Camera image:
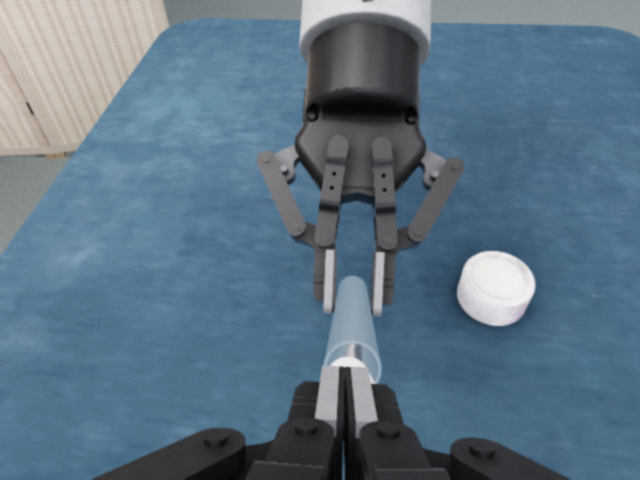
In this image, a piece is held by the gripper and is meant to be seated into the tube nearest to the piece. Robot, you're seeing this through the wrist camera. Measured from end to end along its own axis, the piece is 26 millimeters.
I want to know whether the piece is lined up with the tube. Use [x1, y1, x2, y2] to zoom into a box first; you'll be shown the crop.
[310, 330, 410, 430]
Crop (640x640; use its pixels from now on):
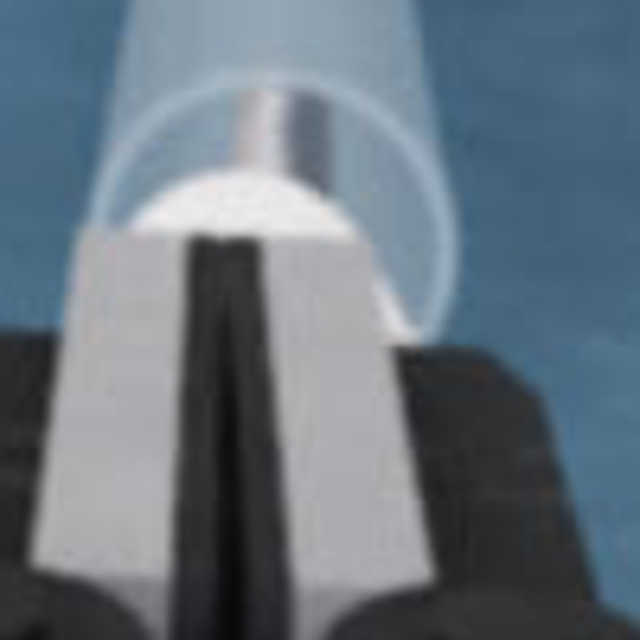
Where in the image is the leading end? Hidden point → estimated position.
[241, 303]
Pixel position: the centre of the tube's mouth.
[271, 253]
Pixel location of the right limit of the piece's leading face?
[380, 305]
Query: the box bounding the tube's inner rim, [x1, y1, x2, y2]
[109, 91, 433, 415]
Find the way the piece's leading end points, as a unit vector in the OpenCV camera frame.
[0.06, -0.03, 1.00]
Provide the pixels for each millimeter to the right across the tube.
17.7
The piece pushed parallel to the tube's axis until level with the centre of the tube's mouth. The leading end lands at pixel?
[241, 280]
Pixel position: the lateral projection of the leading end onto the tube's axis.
[271, 275]
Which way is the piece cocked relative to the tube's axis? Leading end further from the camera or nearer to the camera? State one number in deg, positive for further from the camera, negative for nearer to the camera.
1
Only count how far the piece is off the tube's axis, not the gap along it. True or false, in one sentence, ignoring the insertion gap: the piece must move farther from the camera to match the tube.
False, it must not move farther from the camera.
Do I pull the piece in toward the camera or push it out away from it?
Pull it in toward the camera, 1.6 mm.
